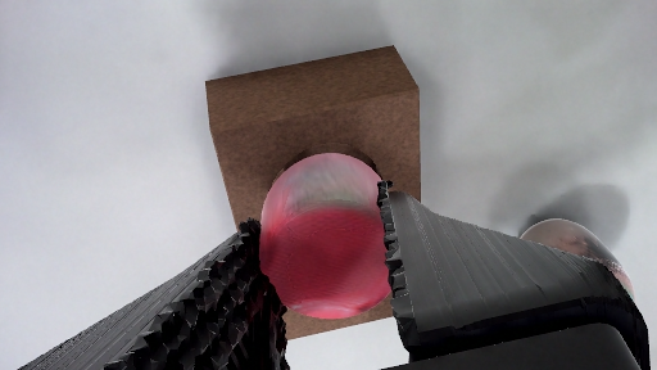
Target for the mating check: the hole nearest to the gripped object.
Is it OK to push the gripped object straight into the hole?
Not yet. Tilt the gripped object's back end 7 deg right, pivoting on its leading end. Move the gripped object 0.5 mm right and 9.4 mm farther from the camera. Then push it straight in.
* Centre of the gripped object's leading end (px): (327, 217)
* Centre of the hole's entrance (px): (325, 205)
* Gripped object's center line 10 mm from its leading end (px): (330, 252)
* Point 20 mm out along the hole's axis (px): (343, 265)
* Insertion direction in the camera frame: [-0.19, -0.62, 0.76]
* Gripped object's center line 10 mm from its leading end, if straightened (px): (336, 250)
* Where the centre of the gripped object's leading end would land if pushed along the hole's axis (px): (315, 176)
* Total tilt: 7 deg
